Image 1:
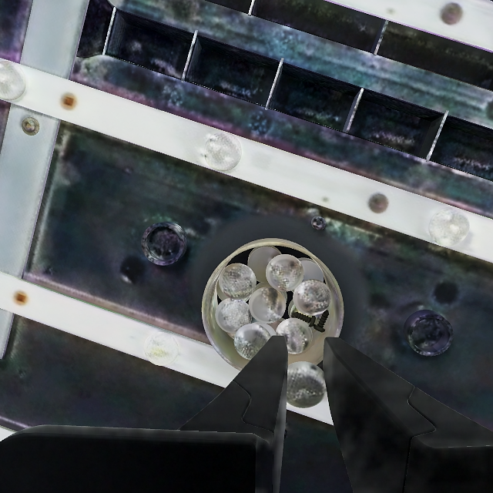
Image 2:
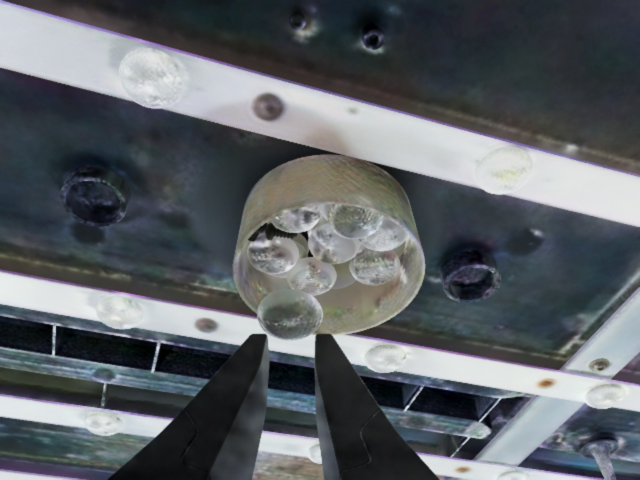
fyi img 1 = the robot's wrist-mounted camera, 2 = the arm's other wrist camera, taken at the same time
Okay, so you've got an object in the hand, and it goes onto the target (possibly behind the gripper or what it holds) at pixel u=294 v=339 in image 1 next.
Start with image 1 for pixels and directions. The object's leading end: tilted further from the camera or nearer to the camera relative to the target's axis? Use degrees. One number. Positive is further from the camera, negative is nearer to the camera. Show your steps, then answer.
If it were straight, the object would be seen about 29° from end-on
It's seen about 34° from end-on
Its tail end leans 34 - 29 = 5° further from the camera, so its leading end points nearer to the camera
Answer: -5
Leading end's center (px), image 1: [302, 383]
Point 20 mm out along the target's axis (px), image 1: [297, 361]
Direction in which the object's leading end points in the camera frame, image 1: [0.07, -0.22, 0.97]
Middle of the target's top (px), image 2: [294, 218]
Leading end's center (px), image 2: [290, 312]
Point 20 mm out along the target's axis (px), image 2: [293, 269]
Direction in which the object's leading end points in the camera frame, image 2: [-0.01, -0.62, 0.79]
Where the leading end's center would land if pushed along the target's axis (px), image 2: [292, 218]
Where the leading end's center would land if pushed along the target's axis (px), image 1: [295, 339]
